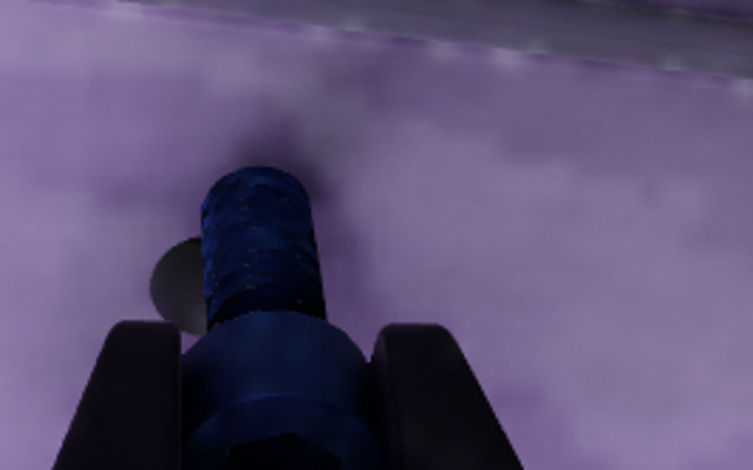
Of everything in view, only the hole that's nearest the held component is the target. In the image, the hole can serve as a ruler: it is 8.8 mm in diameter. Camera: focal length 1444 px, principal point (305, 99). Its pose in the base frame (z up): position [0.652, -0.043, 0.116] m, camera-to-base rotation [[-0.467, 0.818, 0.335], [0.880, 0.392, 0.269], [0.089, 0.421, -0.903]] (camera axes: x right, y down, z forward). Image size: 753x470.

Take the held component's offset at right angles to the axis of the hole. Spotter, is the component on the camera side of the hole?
Yes
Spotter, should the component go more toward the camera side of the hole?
No
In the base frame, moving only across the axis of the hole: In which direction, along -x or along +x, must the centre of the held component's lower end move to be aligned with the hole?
+x
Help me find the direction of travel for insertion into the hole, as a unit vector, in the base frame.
[0.00, 0.00, -1.00]
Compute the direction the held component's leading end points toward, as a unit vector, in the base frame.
[-0.07, -0.02, -1.00]
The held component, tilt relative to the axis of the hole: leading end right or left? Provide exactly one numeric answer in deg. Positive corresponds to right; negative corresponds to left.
1
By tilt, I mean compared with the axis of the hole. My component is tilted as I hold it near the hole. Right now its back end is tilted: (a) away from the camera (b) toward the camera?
a
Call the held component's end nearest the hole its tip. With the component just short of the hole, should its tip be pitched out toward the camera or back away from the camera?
Back away from the camera
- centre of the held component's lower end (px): (255, 208)
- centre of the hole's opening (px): (209, 287)
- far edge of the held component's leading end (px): (258, 253)
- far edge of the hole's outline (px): (214, 335)
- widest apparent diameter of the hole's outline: 116 px
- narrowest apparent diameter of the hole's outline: 97 px
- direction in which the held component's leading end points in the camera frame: [-0.08, -0.49, 0.87]
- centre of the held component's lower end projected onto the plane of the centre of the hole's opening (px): (254, 197)
